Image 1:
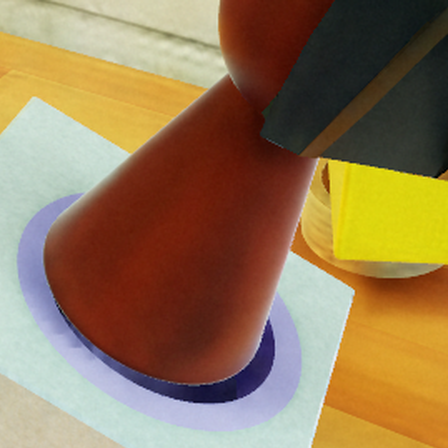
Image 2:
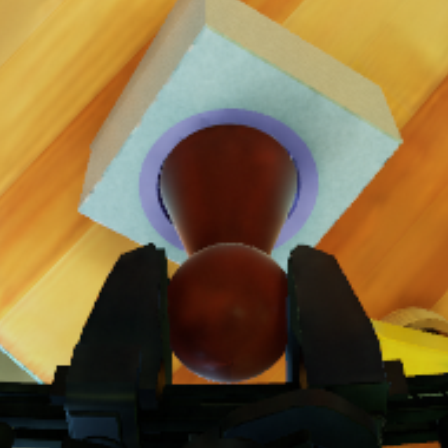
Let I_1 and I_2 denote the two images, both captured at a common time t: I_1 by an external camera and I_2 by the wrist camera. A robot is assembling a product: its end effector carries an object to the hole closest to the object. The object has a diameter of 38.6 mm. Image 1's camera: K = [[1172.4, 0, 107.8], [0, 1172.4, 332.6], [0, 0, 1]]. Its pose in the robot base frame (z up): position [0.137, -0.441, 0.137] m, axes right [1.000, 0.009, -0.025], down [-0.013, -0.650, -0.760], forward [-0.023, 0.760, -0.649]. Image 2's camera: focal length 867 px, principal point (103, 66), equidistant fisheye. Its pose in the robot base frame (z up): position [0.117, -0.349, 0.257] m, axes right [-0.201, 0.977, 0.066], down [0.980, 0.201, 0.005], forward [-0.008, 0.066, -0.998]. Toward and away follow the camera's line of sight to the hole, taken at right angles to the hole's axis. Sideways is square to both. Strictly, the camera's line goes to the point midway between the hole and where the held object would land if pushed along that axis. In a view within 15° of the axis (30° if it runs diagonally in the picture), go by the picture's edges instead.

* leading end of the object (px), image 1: (151, 292)
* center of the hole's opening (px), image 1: (164, 302)
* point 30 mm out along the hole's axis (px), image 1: (254, 169)
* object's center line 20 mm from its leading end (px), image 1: (209, 205)
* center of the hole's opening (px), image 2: (228, 188)
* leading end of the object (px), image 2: (228, 182)
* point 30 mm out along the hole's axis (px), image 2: (231, 251)
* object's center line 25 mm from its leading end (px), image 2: (229, 233)
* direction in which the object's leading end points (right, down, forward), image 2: [0.12, -0.41, 0.90]
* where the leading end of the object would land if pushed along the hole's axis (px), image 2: (228, 178)
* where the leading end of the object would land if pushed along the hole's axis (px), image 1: (145, 300)
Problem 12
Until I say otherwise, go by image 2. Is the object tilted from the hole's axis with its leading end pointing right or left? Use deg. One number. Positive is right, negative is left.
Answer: 1
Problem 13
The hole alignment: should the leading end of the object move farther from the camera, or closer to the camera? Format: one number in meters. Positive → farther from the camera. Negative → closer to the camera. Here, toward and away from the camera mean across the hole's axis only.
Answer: 0.0035
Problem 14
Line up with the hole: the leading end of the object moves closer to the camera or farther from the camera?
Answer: farther
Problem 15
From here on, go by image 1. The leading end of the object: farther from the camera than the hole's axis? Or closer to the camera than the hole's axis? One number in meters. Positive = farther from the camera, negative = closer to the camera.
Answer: -0.0022
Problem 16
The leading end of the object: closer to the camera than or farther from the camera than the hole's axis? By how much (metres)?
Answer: 0.0022 m closer
